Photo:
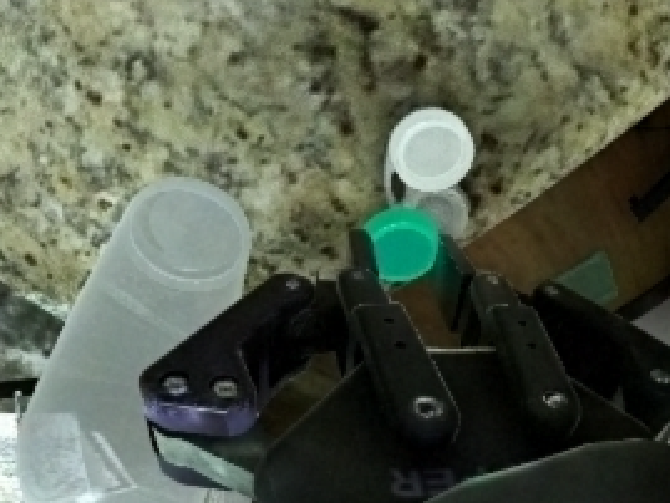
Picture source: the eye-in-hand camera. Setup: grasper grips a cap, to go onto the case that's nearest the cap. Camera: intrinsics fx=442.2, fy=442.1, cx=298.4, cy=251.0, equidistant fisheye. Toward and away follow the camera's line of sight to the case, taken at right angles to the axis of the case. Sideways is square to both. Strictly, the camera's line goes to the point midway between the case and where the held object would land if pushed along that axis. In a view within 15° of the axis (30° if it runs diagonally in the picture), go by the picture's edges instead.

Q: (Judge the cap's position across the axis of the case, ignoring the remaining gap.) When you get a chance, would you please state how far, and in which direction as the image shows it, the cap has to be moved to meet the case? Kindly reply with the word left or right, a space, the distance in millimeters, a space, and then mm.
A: right 16.5 mm
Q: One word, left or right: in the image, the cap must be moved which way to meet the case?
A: right
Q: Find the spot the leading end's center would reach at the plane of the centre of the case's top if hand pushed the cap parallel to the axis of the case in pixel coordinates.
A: [395, 225]
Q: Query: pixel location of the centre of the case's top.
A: [436, 221]
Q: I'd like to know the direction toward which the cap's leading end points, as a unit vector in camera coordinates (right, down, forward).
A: [0.04, -0.66, 0.75]
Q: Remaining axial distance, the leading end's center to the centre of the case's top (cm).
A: 0.92 cm
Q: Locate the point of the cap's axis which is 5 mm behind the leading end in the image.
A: [400, 248]
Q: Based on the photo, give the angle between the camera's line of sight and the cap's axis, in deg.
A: 40.8 deg
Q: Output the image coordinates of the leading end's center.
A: [398, 239]
